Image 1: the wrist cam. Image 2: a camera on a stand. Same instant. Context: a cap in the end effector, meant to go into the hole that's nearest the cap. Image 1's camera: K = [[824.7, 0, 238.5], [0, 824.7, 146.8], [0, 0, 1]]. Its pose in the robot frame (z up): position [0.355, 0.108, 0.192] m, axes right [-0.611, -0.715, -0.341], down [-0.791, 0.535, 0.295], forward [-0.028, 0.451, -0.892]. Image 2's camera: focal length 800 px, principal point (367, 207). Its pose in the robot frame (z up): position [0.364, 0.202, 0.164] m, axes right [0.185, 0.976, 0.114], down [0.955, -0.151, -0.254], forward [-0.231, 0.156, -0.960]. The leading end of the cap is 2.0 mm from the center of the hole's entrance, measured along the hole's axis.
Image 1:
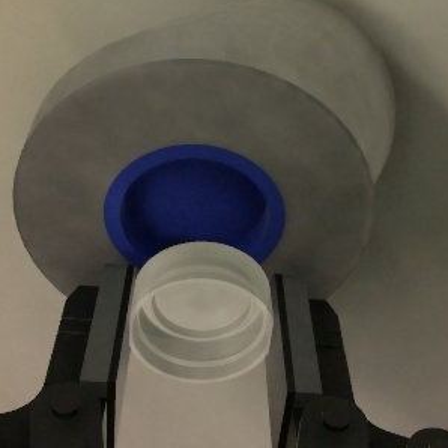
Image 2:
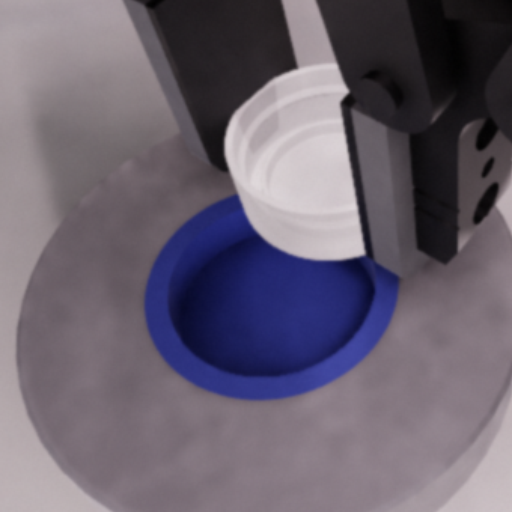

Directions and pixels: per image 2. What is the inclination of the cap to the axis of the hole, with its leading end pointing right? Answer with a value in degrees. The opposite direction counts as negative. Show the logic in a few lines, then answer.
Leading end at (335, 186)
10 mm back along its center line: (329, 145)
If it were straight, that would be at (330, 145)
The difference has a component of 1.7 px left
At about 6.3 px/mm, that's 1.7 / 6.3 = 0.3 mm
Its tail end leans asin(0.3 / 10) = 2° that way, so its leading end points right
Final answer: 2

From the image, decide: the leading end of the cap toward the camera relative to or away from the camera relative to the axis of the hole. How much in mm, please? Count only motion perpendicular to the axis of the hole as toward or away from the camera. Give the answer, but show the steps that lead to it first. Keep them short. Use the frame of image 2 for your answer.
Image 2: leading end at (335, 186), hole at (271, 282)
Image 1: leading end at (202, 292), hole at (194, 218)
Let g be the gap along the axis, d the offset away from image 2's camera, and s the offset to the right in image 2
s ≈ 12.8 mm
In image 2 it looks 13.1 mm out along the axis: 0.57 g + 0.82 d - 0.07 s = 13.1
In image 1 it looks 2.8 mm across the axis (right is positive): 0.73 d - 0.69 s = 2.8
Solving: g = 1.6 mm, d = 15.9 mm
Final answer: Away, 15.9 mm
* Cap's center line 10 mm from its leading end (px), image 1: (201, 323)
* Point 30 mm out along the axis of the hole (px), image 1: (188, 320)
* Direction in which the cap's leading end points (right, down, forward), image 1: [-0.02, -0.55, 0.83]
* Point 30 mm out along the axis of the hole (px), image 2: (240, 151)
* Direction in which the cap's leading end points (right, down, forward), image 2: [0.07, 0.62, 0.78]
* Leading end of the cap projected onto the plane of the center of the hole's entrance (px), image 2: (336, 193)
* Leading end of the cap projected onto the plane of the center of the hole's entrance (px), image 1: (202, 286)
